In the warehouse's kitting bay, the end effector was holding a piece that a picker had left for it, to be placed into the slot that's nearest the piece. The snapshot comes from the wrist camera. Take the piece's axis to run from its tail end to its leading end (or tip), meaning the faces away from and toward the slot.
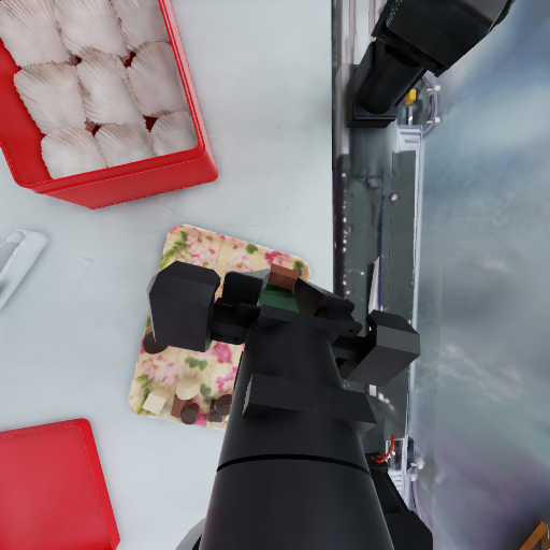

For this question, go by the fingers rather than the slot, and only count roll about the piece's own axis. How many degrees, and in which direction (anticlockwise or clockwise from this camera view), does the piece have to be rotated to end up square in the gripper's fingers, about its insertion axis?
6.9°, anticlockwise
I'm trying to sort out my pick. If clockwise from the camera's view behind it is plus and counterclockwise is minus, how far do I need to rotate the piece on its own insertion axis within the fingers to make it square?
-6.9°
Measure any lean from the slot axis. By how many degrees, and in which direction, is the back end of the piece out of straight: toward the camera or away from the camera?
9.0°, toward the camera
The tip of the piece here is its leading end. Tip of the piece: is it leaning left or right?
Left.
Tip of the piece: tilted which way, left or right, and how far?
8.5° to the left
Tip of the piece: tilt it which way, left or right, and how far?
8.5° to the right
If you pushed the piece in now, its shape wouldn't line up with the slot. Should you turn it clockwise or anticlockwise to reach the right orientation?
Turn it anticlockwise.
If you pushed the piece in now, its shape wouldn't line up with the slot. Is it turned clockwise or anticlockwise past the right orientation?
It's turned clockwise past it.
